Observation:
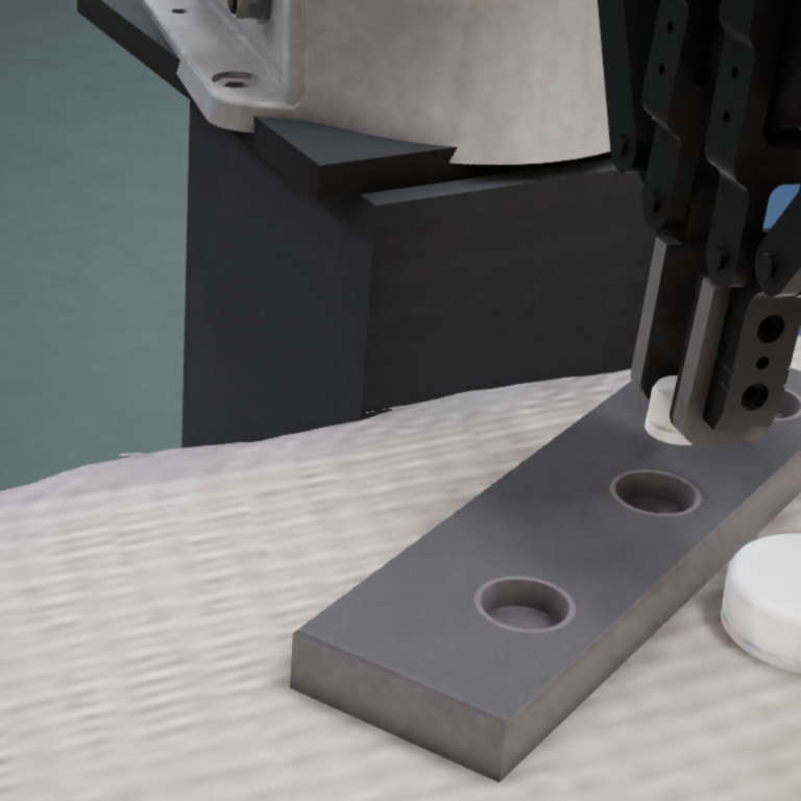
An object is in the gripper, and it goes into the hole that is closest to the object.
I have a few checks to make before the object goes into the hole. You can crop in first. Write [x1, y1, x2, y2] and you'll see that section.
[580, 390, 760, 570]
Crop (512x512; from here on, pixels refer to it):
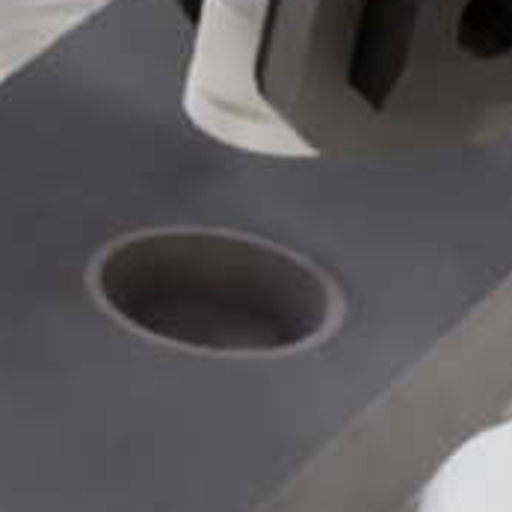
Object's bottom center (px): x=274, y=112
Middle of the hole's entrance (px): x=214, y=290
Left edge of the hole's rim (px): x=98, y=273
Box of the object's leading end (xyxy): [184, 70, 364, 156]
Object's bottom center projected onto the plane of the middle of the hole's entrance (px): x=248, y=289
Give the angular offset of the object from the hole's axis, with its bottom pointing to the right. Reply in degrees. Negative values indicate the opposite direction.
1
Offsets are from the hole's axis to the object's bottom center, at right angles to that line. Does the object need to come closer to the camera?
Yes.
